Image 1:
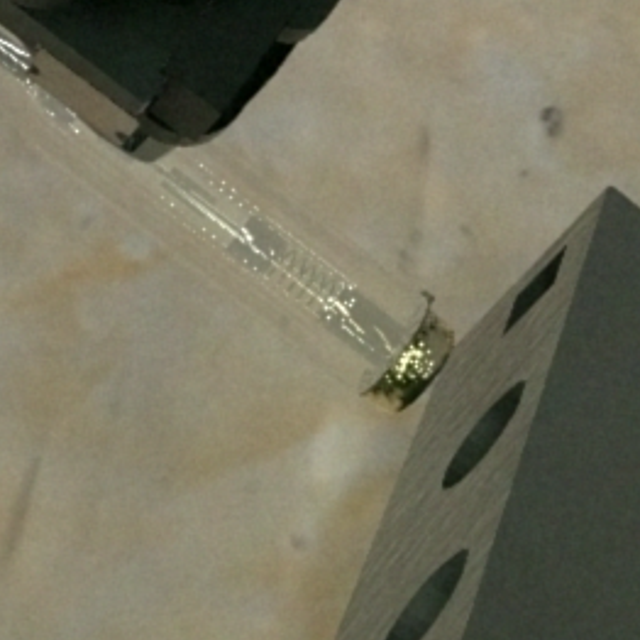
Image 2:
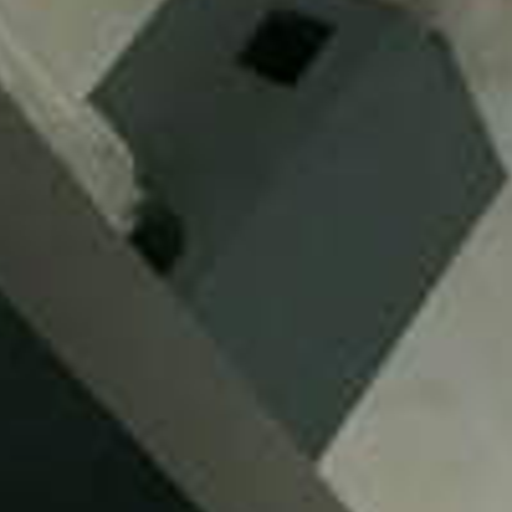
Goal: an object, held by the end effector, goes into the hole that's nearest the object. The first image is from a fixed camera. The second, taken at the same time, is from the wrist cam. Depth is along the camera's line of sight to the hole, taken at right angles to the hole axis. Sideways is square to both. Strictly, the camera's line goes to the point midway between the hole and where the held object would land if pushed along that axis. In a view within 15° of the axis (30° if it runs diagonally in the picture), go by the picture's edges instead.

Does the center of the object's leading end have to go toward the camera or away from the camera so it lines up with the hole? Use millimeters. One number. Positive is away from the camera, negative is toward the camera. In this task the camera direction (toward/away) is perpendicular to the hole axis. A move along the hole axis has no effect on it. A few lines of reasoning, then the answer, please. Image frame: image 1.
Image 1: leading end at [430, 377], hole at [484, 434]
Image 2: leading end at [105, 211], hole at [130, 247]
Let g be the gap along the axis, d the offset away from image 1's camera, and s the offset downward in image 1
s ≈ -1.4 mm
In image 1 it looks 9.2 mm out along the axis: 0.98 g + 0.21 d = 9.2
In image 2 it looks 0.5 mm across the axis (right is positive): 0.69 d - 0.73 s = 0.5
Solving: g = 9.5 mm, d = -0.8 mm
So: 0.8
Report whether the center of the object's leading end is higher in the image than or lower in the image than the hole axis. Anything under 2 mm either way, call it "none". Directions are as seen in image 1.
none
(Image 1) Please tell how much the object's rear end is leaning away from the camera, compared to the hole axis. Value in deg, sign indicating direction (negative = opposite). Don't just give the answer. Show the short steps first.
If it were straight, the object would be seen about 80° from end-on
It's seen about 79° from end-on
Its rear end leans 80 - 79 = 1° toward the camera, so its leading end points away from the camera
So: -1
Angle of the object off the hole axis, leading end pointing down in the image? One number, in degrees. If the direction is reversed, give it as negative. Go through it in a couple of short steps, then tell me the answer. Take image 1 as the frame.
Leading end at [430, 377]
30 mm back along its center line: [228, 222]
If it were straight, that would be at [227, 222]
The difference has a component of 0.1 px up in the image
At about 8.63 px/mm, that's 0.1 / 8.63 = 0.0 mm
Its rear end leans asin(0.0 / 30) = 0° that way
So: 0
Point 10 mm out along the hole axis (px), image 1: [419, 384]
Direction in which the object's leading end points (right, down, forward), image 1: [0.77, 0.59, 0.25]
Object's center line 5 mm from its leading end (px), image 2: [87, 190]
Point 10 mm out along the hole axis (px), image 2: [95, 205]
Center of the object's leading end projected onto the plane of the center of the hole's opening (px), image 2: [139, 252]
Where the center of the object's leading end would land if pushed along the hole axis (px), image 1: [492, 425]
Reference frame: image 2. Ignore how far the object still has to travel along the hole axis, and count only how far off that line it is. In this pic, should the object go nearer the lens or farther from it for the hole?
Farther
